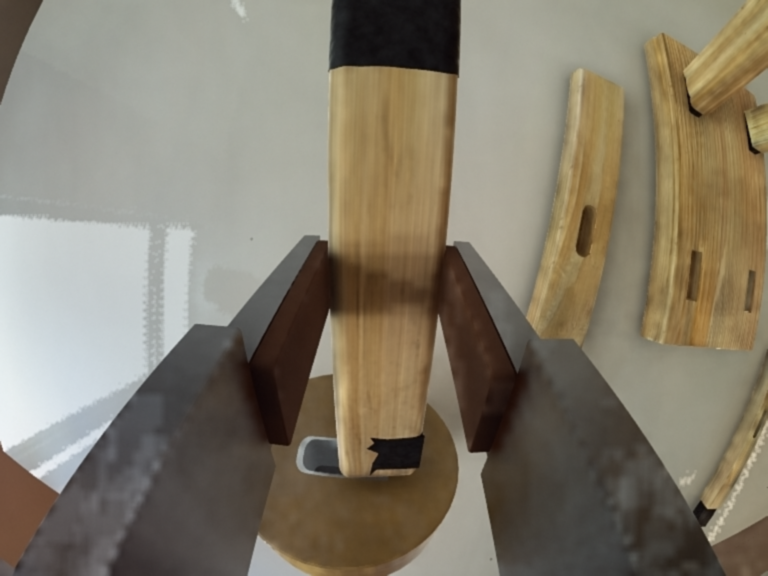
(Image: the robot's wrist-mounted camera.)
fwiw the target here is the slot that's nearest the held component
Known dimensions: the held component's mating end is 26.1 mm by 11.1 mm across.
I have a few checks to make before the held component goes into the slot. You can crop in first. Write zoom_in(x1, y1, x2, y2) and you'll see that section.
zoom_in(140, 136, 580, 576)
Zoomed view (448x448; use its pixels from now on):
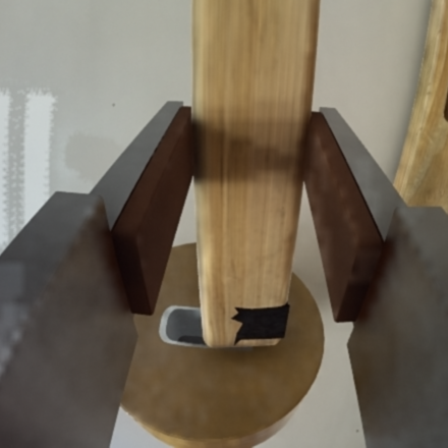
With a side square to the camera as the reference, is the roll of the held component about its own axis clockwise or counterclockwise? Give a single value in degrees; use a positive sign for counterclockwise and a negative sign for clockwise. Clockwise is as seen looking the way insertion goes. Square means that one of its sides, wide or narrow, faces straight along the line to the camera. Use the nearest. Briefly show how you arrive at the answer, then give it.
Across its leading end, its midline runs from (203, 337) to (279, 334)
Square to the camera, that would run from (204, 334) to (280, 337)
So it's rolled about 6° counterclockwise
So: 6
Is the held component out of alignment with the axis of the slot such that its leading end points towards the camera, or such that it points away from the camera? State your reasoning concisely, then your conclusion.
If it were straight, the held component would be seen about 26° from end-on
It's seen about 37° from end-on
Its rear end leans 37 - 26 = 11° away from the camera, so its leading end points towards the camera
So: Towards
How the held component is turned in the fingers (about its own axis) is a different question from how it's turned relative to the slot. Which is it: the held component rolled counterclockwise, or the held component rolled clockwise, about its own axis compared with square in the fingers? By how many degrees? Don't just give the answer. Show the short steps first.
Across its leading end, its midline runs from (203, 337) to (279, 334)
Square in the fingers, that would run from (204, 334) to (280, 337)
So it's rolled about 6° counterclockwise
So: Counterclockwise, 6°
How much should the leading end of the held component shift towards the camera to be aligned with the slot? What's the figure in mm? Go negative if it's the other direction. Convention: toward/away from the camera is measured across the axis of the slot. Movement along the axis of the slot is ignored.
-8.0
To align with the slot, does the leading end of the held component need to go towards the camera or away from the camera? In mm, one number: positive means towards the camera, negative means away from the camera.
-8.0
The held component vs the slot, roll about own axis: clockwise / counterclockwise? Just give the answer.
Counterclockwise
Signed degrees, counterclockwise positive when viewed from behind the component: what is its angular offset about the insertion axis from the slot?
+7
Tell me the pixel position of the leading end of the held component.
(242, 336)
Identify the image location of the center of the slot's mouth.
(206, 327)
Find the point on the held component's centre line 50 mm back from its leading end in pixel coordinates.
(247, 214)
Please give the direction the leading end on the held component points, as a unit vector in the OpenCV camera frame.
[-0.04, 0.91, 0.41]
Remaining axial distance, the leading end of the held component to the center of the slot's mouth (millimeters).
7.4 mm
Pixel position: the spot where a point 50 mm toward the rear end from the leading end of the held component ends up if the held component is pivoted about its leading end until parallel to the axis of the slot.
(246, 240)
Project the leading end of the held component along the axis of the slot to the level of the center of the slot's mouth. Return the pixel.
(241, 345)
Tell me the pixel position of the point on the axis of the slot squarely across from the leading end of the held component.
(205, 317)
